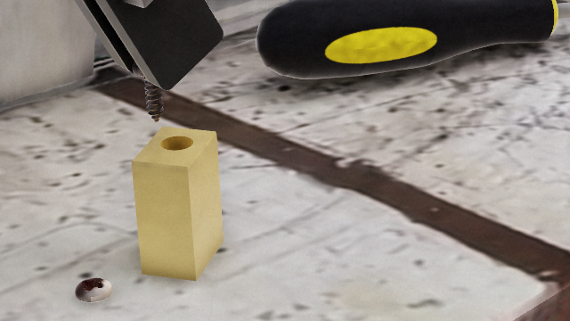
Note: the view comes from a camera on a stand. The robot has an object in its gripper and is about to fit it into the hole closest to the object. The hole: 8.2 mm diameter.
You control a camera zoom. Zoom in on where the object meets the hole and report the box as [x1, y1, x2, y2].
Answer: [100, 80, 210, 190]
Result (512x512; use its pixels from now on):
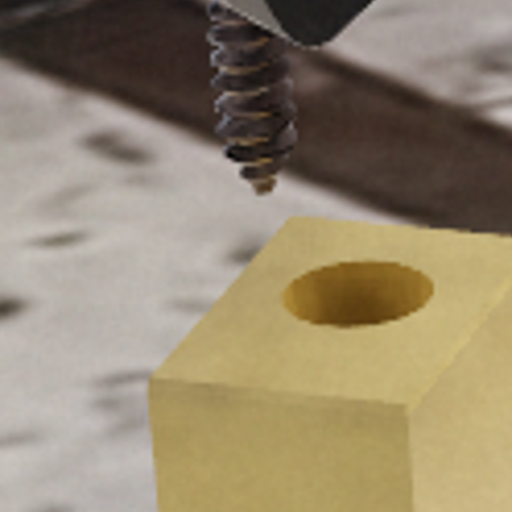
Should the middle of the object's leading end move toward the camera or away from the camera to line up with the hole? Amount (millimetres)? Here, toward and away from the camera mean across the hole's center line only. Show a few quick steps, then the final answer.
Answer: Bottom at (264, 189), hole at (357, 293)
Gap along the axis ≈ 4.6 mm
Pushed straight in, it lands at (271, 267)
Its miss has a component of 33.5 px away from the camera
Scale that way ≈ 7.88 px/mm
Offset = 33.5 / 7.88 = 4.3 mm
=> toward, 4.3 mm
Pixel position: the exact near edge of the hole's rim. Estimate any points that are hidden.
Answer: (361, 327)
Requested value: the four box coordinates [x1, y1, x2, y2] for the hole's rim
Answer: [282, 260, 433, 327]
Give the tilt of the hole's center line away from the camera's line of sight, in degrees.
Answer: 65 deg
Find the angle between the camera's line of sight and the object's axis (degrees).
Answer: 65 deg
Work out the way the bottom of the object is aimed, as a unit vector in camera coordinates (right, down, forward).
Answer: [0.04, 0.89, 0.45]
